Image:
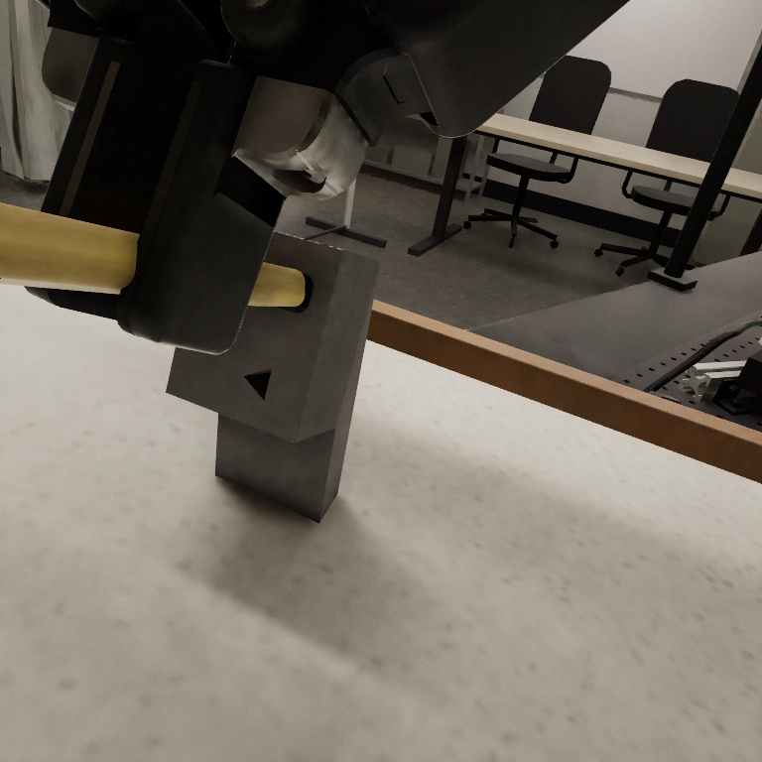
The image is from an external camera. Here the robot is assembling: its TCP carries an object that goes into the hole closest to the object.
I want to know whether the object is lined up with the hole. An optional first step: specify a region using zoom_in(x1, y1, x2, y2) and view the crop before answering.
zoom_in(230, 220, 370, 360)
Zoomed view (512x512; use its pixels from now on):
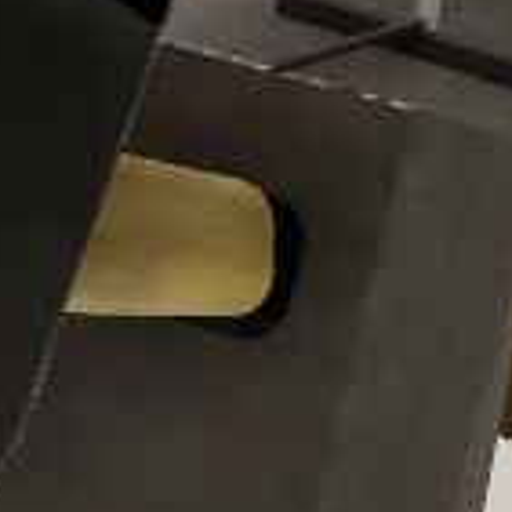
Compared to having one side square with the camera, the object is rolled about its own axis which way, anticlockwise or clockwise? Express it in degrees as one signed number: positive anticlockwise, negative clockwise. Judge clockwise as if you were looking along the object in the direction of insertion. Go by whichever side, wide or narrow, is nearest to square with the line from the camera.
8
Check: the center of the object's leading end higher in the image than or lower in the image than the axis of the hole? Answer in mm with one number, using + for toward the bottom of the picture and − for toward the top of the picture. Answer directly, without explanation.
0
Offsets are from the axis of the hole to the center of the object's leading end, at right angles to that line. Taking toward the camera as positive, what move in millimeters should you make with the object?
-2 mm
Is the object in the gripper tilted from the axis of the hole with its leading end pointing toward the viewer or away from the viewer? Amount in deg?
0 degrees
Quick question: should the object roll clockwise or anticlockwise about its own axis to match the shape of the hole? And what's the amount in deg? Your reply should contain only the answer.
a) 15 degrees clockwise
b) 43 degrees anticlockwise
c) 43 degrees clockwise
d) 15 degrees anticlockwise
a
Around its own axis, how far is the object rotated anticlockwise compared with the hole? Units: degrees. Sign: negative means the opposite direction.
15
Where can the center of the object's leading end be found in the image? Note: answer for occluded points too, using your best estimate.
[190, 251]
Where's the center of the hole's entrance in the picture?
[191, 248]
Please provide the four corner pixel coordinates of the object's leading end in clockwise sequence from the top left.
[99, 189], [284, 187], [283, 314], [99, 312]
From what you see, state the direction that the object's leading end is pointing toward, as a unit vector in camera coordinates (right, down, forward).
[0.32, -0.07, 0.94]
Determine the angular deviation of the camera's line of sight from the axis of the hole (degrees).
28 degrees
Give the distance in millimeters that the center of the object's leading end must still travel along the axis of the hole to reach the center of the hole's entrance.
5 mm
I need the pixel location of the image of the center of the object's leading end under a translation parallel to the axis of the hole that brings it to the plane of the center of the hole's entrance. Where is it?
[227, 256]
